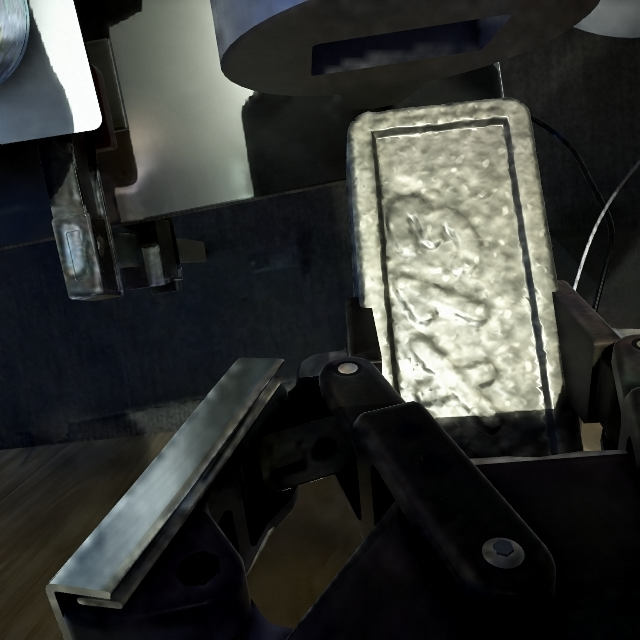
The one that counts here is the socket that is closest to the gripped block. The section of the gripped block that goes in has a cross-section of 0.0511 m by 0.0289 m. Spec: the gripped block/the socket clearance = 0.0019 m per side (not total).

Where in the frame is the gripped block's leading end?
(429, 126)
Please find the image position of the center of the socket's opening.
(403, 47)
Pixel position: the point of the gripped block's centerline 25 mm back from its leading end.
(439, 205)
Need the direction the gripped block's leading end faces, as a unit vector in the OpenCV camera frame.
[-0.07, -0.98, 0.20]
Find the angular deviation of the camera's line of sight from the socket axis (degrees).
75
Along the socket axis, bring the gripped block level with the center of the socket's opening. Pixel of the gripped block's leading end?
(420, 43)
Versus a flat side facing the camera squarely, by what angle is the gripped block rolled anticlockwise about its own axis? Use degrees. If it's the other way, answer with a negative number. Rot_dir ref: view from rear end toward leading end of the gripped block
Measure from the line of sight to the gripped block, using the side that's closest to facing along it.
-10
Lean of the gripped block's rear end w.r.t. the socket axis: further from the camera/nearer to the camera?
nearer
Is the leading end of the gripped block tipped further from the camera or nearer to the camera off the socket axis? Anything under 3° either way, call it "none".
further
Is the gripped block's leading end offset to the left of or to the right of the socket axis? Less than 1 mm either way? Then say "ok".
right
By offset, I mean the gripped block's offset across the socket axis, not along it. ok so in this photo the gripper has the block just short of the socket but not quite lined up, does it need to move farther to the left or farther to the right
farther to the left
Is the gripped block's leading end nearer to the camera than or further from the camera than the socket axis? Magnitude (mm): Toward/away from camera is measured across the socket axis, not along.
0.5 mm nearer
